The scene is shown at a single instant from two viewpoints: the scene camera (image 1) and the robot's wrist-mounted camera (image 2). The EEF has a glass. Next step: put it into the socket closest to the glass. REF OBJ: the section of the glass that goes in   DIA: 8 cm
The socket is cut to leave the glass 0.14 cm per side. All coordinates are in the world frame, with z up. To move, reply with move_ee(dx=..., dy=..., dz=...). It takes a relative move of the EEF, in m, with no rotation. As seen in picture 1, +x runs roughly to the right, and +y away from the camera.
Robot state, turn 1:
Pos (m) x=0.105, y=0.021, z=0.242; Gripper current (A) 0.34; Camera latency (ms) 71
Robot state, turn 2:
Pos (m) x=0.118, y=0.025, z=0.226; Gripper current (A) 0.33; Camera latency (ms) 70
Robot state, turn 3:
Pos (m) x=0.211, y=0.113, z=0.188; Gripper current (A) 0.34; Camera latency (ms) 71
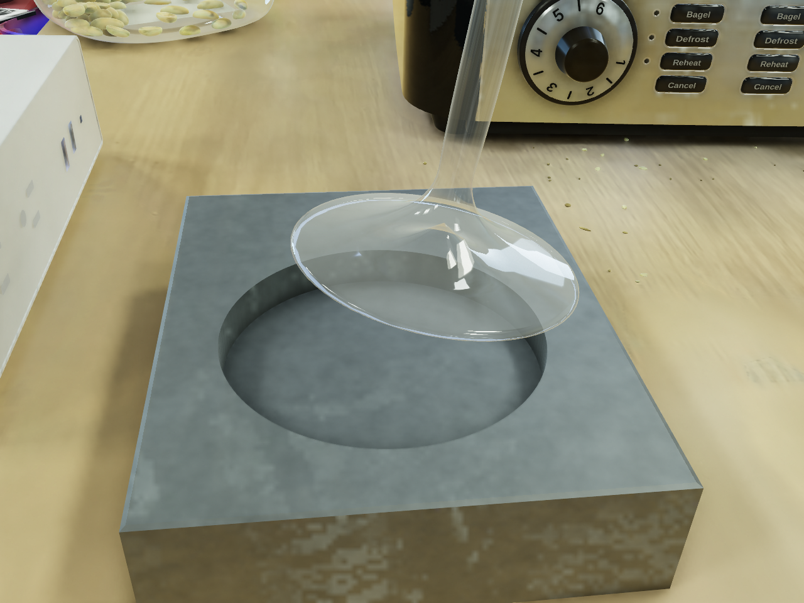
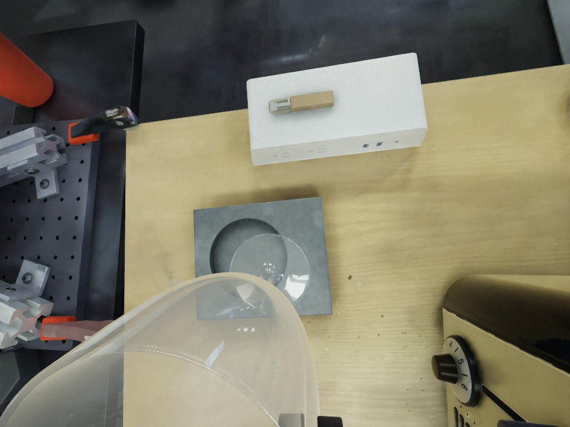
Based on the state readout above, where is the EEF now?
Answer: x=0.211, y=0.113, z=0.188

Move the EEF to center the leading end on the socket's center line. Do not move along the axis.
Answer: move_ee(dx=-0.017, dy=-0.023, dz=0.000)

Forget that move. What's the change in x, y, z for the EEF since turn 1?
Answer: x=0.106, y=0.092, z=-0.054
